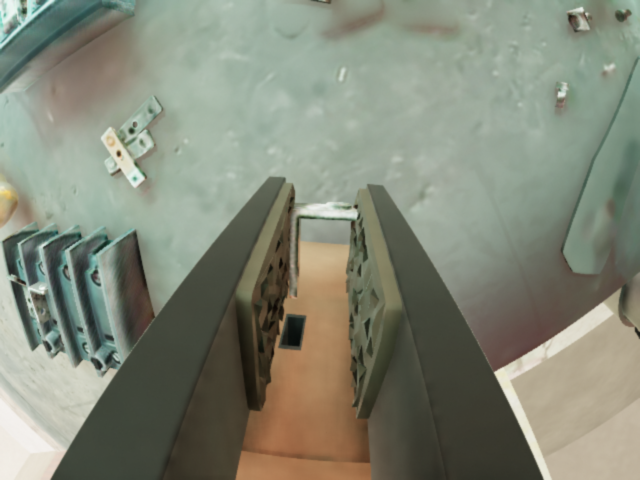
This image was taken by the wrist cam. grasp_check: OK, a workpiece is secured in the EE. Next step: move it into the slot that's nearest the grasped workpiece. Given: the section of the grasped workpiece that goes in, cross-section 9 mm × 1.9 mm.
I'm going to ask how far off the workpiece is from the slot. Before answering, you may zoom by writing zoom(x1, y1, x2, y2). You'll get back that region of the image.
zoom(170, 160, 390, 380)
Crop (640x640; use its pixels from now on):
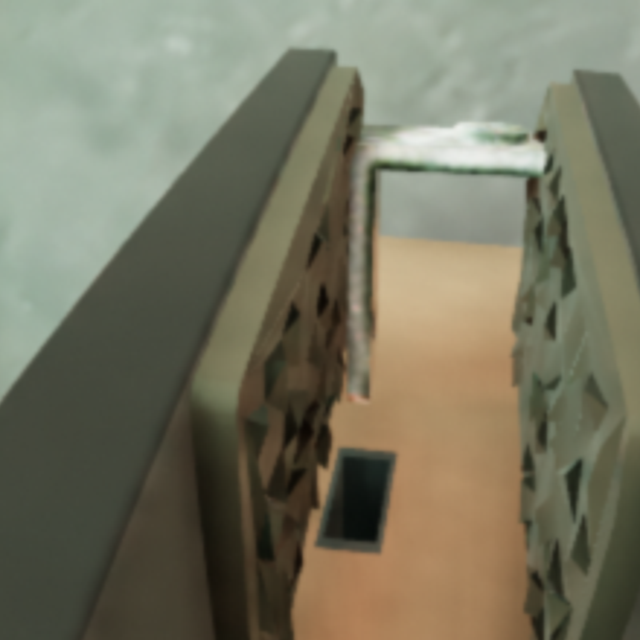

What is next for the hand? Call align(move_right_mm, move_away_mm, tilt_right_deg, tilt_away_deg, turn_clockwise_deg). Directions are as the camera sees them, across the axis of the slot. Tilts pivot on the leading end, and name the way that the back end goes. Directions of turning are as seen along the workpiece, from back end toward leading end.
align(-0.1, -3.1, 0, -8, 3)

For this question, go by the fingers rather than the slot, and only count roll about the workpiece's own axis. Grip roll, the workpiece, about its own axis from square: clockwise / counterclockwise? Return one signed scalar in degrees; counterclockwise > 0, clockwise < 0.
1
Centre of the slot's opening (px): (358, 497)
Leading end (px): (361, 387)
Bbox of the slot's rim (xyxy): [323, 455, 390, 543]
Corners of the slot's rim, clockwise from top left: (342, 455), (390, 460), (376, 543), (323, 537)
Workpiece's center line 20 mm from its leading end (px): (367, 159)
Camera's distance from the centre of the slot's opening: 8.6 cm
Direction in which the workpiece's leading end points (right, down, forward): [-0.05, 0.96, 0.28]
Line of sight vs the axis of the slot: 50°

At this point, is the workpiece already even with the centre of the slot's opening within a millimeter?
No
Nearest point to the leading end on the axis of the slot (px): (360, 407)
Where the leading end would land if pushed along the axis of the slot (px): (359, 475)
